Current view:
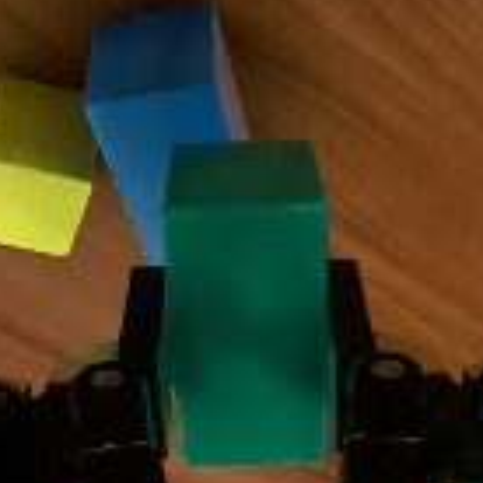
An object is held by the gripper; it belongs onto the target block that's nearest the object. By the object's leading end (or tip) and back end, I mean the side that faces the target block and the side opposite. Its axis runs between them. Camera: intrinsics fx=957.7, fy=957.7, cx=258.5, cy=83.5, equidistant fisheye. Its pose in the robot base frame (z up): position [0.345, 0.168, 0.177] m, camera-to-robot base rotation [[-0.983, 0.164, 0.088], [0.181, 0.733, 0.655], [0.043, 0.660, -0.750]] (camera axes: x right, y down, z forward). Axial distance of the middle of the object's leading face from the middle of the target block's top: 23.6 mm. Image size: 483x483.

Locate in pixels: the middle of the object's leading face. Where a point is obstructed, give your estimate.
(245, 269)
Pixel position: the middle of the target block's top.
(181, 189)
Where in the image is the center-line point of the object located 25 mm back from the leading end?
(247, 335)
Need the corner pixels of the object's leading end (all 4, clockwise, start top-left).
(168, 141), (313, 136), (313, 380), (186, 384)
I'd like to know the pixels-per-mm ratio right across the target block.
4.4
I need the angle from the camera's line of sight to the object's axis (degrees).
29.8 degrees
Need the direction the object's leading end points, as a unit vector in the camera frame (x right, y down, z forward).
[-0.03, -0.32, 0.95]
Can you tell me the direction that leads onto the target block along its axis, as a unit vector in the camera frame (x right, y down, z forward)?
[-0.04, -0.66, 0.75]
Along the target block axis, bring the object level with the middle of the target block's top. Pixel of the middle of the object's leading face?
(242, 187)
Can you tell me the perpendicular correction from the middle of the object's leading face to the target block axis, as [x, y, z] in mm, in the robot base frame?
[13.6, -2.5, 0.0]
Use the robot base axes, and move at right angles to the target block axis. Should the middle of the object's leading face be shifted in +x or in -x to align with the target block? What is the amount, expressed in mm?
+x, 13.6 mm
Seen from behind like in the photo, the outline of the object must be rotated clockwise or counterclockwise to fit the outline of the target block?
counterclockwise
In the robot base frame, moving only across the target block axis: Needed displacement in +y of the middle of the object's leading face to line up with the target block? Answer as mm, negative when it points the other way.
-2.5
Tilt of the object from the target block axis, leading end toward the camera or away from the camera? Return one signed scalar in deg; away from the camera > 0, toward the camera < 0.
22.7
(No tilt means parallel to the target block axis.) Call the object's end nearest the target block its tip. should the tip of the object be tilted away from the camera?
no
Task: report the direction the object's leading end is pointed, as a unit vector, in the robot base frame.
[0.06, 0.38, -0.92]
